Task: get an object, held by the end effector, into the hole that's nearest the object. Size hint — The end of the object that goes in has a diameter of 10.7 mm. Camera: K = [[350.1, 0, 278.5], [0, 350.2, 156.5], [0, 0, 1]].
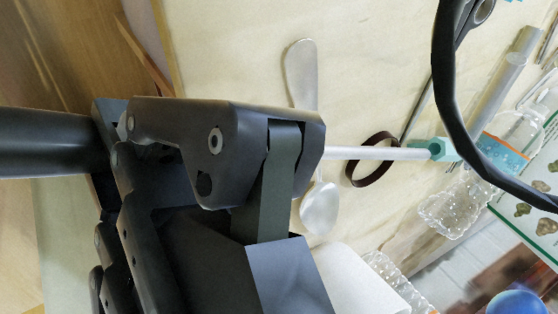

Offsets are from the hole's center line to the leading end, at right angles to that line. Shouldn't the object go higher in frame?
Yes
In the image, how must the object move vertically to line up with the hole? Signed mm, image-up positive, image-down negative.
+5.5 mm
